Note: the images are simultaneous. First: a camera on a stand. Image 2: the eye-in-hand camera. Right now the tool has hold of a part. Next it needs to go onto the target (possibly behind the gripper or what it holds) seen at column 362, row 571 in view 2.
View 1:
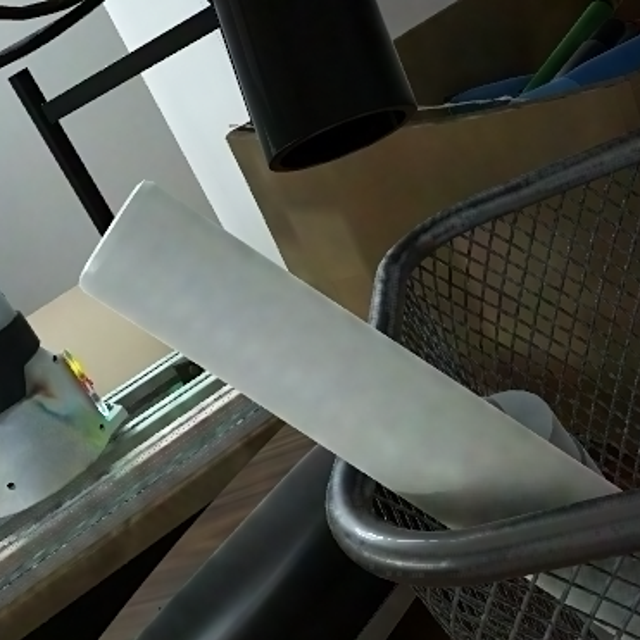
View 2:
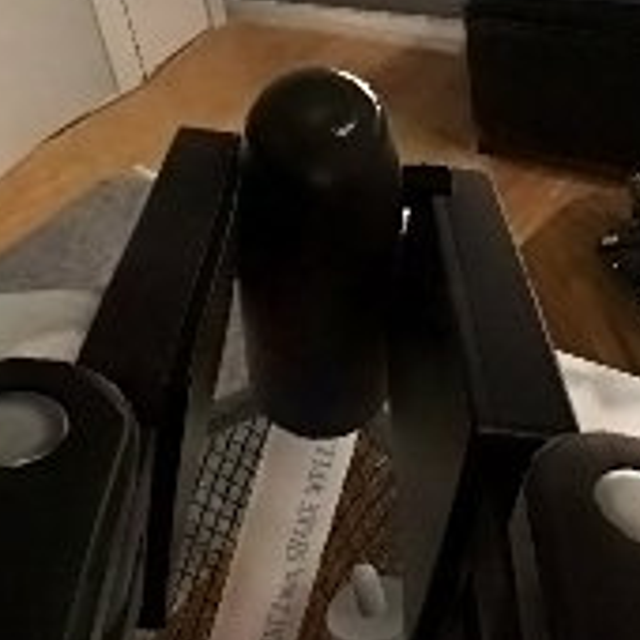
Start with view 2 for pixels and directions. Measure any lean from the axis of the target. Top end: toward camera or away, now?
toward

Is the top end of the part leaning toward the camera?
Yes

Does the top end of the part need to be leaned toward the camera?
No

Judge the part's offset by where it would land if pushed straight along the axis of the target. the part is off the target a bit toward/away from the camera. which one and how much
away, 1.6 mm

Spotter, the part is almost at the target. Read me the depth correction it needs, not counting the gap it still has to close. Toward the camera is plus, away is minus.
+1.6 mm

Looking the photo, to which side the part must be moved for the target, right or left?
Left

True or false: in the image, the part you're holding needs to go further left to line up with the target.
True

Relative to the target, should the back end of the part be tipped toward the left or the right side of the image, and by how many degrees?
Toward the left side, 5.9 degrees
